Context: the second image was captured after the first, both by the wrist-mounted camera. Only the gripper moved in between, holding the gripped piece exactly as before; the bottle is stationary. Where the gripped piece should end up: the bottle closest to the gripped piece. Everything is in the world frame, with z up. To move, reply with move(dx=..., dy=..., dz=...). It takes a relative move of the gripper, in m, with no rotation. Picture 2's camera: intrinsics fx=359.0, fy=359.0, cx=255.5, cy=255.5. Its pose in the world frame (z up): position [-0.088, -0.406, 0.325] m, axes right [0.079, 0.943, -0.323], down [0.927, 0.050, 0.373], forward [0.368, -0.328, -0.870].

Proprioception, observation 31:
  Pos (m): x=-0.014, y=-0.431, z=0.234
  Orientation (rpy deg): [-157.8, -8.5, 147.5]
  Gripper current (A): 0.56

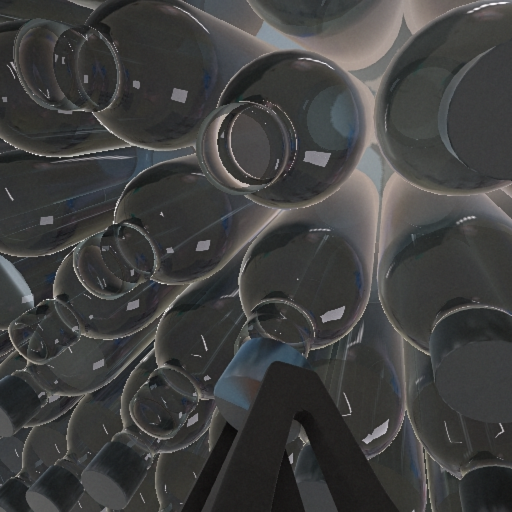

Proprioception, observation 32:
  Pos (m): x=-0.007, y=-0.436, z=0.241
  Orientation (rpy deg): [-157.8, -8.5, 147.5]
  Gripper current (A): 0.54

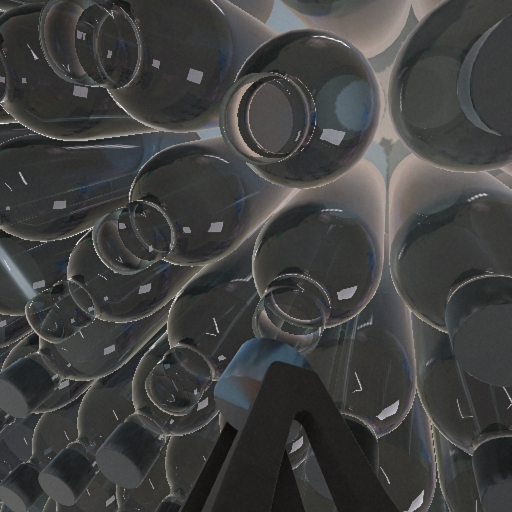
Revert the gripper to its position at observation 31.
move(dx=-0.007, dy=0.005, dz=-0.007)
